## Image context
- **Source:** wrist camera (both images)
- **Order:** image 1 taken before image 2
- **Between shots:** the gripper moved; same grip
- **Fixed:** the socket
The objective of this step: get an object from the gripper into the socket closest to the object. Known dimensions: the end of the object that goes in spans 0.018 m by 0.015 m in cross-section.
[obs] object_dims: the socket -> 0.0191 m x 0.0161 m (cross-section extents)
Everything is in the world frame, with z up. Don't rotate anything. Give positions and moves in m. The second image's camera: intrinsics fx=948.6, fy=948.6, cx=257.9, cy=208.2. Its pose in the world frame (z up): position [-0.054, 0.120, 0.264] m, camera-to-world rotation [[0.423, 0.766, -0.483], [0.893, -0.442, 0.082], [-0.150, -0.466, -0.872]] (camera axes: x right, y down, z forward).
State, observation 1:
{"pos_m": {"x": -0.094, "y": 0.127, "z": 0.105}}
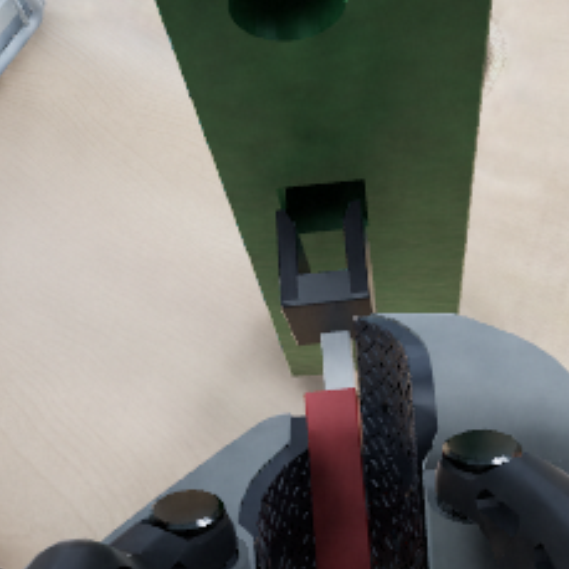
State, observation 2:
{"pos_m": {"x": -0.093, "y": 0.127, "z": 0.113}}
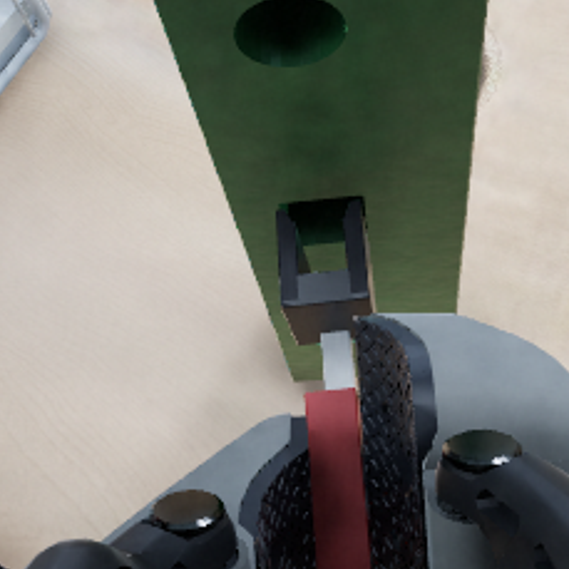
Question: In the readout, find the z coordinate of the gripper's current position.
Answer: 0.113 m
